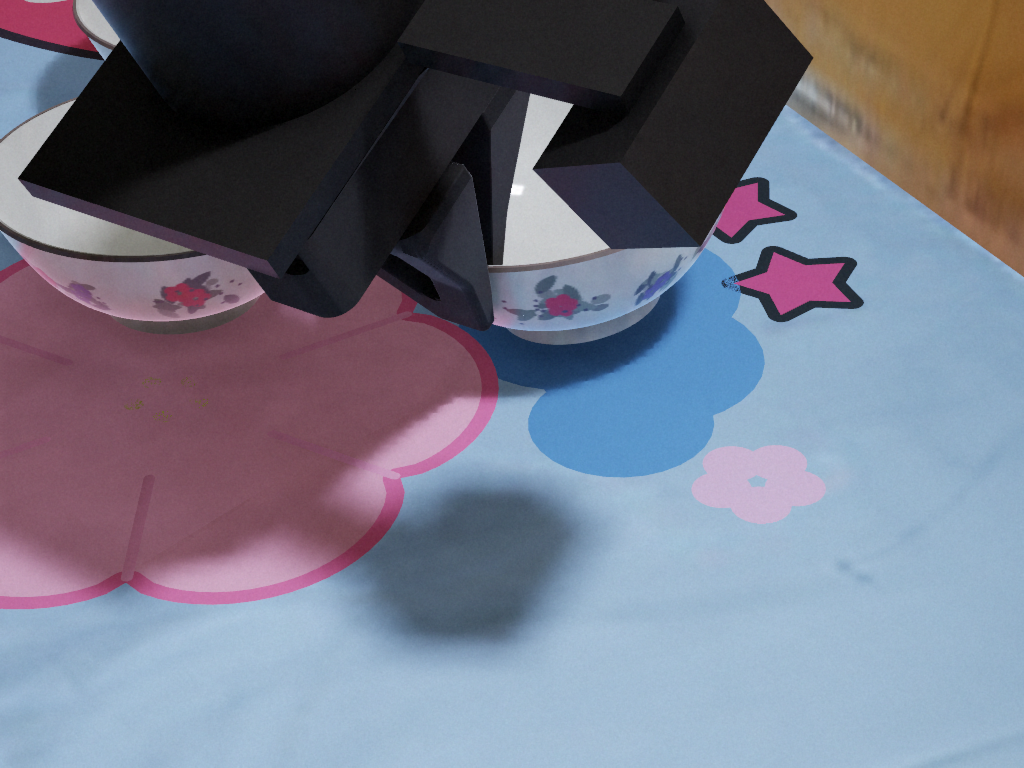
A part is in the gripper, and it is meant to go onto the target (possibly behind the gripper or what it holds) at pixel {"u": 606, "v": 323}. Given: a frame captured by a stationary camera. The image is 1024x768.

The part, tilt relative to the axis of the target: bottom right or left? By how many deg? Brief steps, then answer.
Bottom at x=580, y=298
20 mm back along its center line: x=565, y=227
If it were straight, that would be at x=579, y=227
The difference has a component of 13.4 px left
At about 4.22 px/mm, that's 13.4 / 4.22 = 3.2 mm
Its tail end leans asin(3.2 / 20) = 9° that way, so its bottom points right
=> right, 9 degrees
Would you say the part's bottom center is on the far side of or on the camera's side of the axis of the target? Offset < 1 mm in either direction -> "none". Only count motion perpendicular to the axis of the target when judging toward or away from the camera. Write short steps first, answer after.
Bottom at x=580, y=298, target at x=606, y=323
Gap along the axis ≈ 6.1 mm
Pushed straight on, it lands at x=580, y=320
Its miss has a component of 3.9 px away from the camera
Scale that way ≈ 2.23 px/mm
Offset = 3.9 / 2.23 = 1.7 mm
=> far side
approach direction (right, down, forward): [0.03, 0.83, 0.56]
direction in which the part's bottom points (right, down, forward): [0.19, 0.82, 0.54]
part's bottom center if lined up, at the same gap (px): x=606, y=302
